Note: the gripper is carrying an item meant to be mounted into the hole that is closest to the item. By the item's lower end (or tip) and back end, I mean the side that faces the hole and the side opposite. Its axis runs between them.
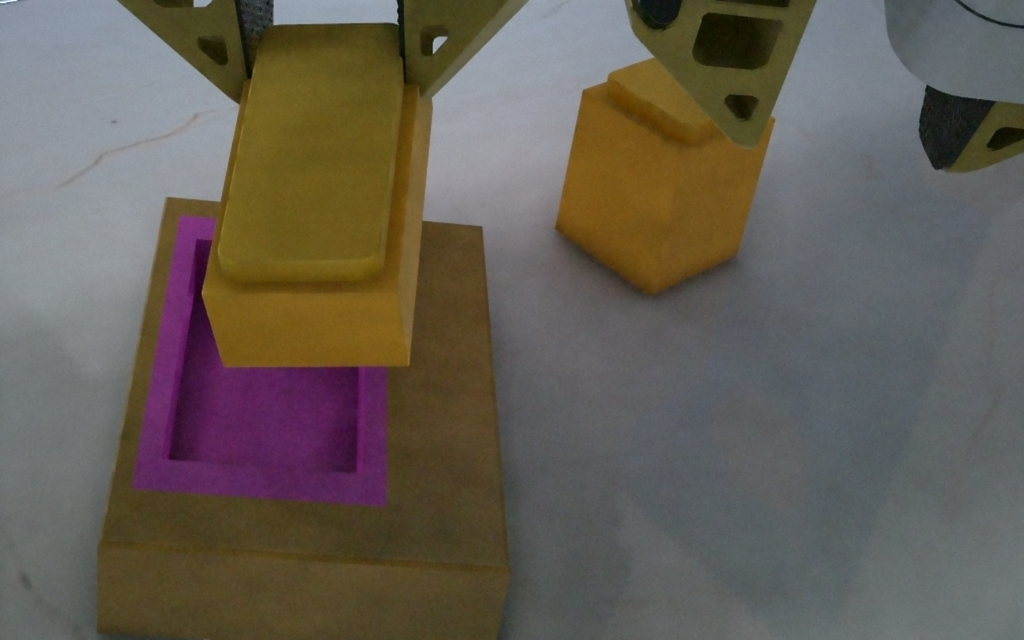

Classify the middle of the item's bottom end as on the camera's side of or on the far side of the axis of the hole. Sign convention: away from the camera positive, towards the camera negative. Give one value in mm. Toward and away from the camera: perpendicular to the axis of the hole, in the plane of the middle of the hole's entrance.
+2.8
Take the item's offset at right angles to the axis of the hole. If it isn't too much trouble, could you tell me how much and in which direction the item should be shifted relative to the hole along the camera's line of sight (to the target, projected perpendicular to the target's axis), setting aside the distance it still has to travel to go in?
2.8 mm toward the camera
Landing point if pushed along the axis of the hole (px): (322, 342)
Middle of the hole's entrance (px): (273, 347)
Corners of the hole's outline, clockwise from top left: (196, 238), (366, 254), (363, 473), (160, 459)
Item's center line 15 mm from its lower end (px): (323, 170)
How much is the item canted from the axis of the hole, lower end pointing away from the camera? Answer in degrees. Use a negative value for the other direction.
+13
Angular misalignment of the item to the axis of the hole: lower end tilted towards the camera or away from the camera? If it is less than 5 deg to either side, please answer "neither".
Away
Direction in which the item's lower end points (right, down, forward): [0.05, 0.64, 0.77]
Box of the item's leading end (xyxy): [223, 107, 433, 367]
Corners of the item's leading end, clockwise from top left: (270, 109), (433, 107), (409, 366), (223, 367)
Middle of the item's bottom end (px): (334, 229)
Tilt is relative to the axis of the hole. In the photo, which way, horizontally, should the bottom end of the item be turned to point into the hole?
Left
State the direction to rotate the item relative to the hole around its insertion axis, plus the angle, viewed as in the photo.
counterclockwise, 5°
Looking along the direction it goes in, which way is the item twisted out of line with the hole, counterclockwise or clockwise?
It's twisted 5° clockwise out of line.
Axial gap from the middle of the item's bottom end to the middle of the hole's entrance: 26.3 mm
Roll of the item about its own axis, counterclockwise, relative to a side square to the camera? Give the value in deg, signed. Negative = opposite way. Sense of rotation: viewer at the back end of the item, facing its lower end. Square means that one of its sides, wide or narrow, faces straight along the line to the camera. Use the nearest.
-14
